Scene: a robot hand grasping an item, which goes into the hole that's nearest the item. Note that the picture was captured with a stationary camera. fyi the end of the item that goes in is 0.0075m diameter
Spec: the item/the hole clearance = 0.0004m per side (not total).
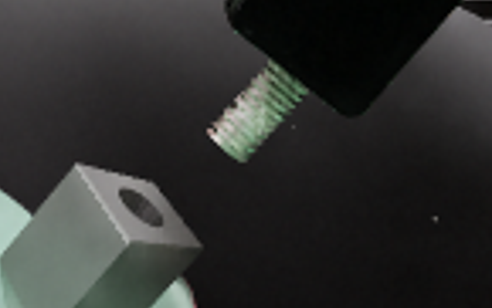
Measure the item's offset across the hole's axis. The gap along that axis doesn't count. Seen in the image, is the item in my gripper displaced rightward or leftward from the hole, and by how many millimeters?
Rightward, 3.6 mm
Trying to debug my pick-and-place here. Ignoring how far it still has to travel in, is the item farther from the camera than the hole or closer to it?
Farther
